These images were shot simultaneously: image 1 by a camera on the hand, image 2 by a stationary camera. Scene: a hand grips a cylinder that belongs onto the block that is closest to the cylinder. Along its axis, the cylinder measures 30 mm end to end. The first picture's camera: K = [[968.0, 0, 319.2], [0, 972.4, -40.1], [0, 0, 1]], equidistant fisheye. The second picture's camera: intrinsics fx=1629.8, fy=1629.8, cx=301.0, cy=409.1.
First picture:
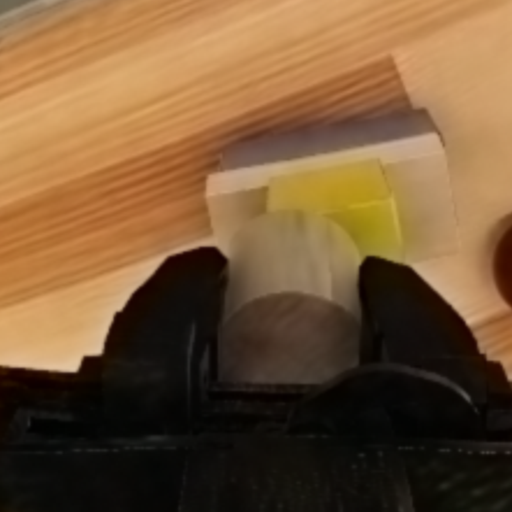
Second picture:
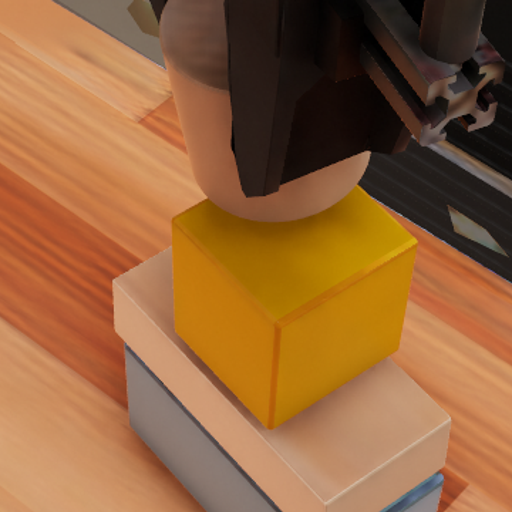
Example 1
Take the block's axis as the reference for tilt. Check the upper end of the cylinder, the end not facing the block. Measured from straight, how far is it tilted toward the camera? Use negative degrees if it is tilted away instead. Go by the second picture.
4.5°
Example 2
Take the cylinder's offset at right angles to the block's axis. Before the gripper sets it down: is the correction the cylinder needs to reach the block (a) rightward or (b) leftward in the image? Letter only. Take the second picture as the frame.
a
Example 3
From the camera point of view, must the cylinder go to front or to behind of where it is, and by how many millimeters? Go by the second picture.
To front, 11.3 mm
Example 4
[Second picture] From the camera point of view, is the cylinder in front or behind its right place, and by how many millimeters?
Behind, 11.3 mm
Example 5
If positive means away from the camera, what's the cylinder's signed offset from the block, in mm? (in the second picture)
+11.3 mm
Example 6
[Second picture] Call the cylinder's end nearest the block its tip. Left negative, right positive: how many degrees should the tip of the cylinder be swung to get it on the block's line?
-8.4°
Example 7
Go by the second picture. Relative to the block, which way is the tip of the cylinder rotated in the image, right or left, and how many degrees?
Right, 8.4 degrees
